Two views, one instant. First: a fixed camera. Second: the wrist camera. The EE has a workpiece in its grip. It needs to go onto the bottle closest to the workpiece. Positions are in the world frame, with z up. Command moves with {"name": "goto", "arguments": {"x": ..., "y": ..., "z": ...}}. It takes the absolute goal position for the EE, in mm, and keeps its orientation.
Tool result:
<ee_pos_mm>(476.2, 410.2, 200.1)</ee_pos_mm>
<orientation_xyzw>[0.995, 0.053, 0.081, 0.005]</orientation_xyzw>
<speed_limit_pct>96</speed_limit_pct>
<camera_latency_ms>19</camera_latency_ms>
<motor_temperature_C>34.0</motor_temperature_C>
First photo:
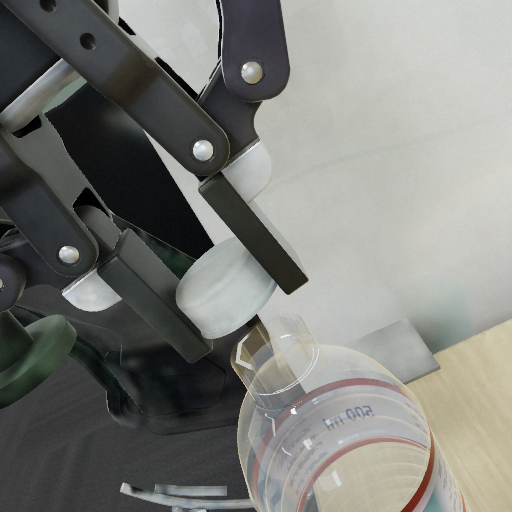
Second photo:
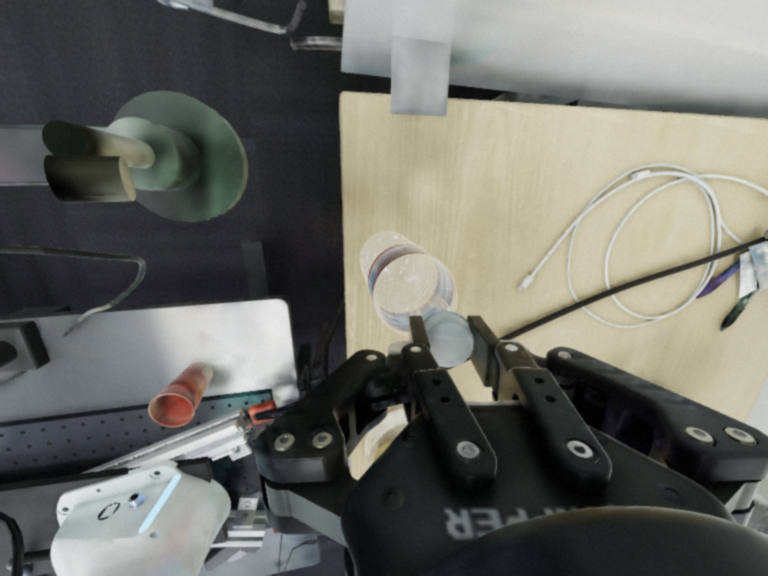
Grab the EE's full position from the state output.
(476.2, 410.2, 200.1)
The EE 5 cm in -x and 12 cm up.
{"name": "goto", "arguments": {"x": 426.2, "y": 410.2, "z": 320.1}}
